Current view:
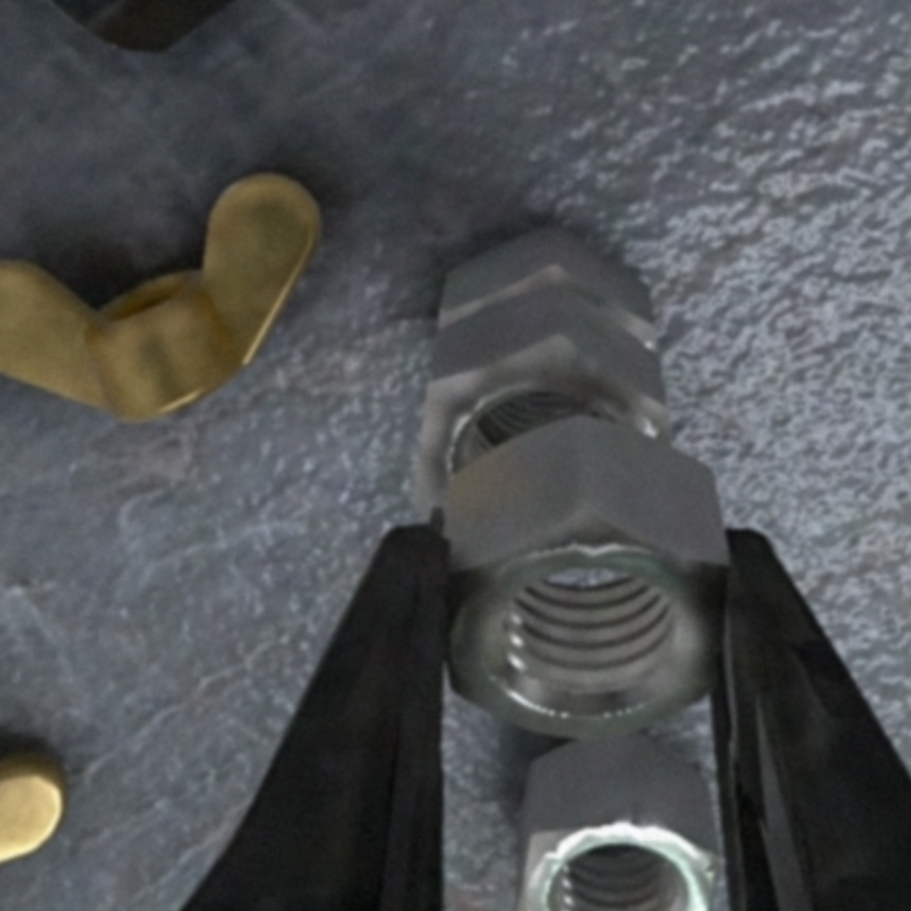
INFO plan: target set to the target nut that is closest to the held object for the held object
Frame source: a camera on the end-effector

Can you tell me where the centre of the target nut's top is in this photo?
[539, 466]

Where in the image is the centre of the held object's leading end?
[582, 518]

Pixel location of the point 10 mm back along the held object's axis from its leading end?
[586, 613]

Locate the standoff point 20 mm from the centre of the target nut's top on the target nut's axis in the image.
[538, 619]

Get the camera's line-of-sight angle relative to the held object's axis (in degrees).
47

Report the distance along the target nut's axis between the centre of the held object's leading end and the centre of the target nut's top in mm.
5 mm

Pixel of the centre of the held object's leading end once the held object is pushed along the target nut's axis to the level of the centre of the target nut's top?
[580, 482]

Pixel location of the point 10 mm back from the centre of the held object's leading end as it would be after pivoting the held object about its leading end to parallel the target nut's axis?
[586, 596]

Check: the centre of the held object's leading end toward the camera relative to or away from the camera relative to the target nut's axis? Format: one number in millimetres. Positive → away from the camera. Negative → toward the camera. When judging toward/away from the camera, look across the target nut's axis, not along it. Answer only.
2

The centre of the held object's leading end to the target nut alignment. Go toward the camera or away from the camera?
toward

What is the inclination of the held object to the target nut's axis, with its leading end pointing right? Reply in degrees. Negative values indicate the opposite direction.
0

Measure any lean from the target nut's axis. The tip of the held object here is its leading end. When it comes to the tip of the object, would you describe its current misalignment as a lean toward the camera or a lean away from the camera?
Toward
